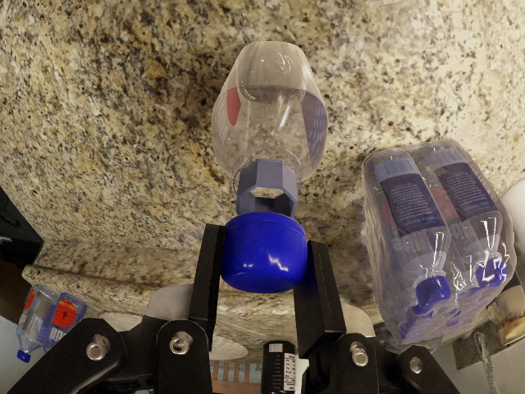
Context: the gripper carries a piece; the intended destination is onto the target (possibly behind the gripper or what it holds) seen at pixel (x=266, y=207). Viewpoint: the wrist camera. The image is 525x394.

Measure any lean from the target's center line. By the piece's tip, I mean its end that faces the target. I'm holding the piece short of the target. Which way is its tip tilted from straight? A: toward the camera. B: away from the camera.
A
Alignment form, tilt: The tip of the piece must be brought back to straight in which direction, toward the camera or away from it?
The tip must be brought back 8° away from the camera.
